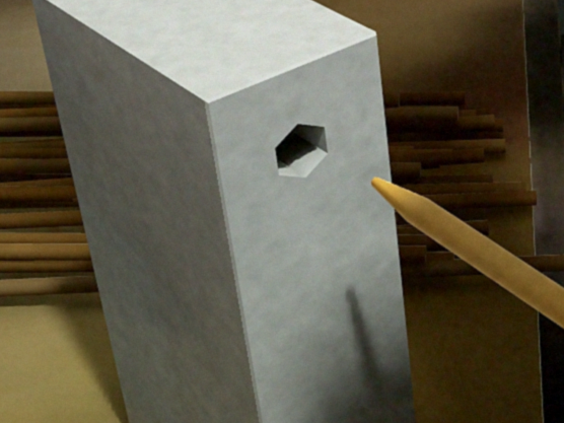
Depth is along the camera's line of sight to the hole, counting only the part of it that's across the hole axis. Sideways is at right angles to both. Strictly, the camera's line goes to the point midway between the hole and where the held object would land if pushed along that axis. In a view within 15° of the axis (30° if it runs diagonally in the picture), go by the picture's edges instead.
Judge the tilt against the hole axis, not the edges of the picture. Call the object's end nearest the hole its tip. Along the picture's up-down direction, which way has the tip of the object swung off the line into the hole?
Upward
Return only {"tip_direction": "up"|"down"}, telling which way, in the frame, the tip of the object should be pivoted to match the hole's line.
{"tip_direction": "down"}
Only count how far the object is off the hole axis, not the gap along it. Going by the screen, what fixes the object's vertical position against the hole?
Bring it lower
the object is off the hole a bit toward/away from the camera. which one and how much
away, 1.3 mm
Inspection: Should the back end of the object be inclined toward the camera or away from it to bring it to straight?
The back end should be inclined 4° toward the camera.
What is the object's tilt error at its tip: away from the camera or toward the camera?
The tip is off by 4° toward the camera.
